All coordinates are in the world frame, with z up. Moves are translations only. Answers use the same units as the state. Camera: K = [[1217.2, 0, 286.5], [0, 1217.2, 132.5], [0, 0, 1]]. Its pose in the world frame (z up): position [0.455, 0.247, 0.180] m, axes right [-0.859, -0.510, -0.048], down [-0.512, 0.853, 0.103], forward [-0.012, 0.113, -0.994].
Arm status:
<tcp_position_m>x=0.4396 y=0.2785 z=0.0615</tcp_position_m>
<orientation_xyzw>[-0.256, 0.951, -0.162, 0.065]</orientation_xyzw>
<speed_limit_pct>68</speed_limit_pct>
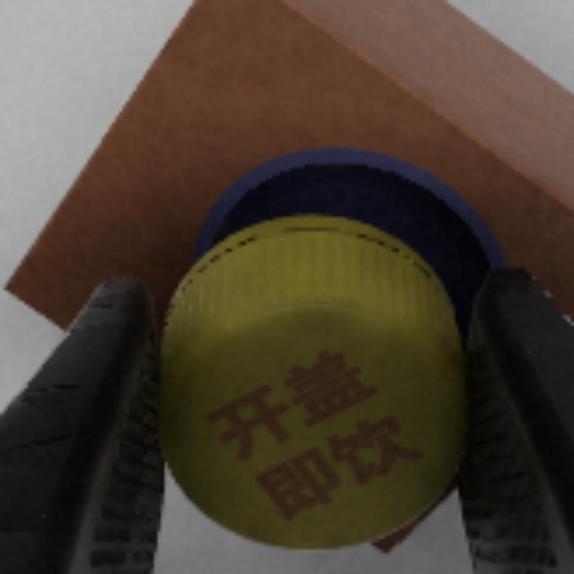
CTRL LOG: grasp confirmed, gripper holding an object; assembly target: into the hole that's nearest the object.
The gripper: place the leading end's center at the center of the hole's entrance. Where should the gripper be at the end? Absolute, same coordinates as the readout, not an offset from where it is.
x=0.4384 y=0.2728 z=0.0583
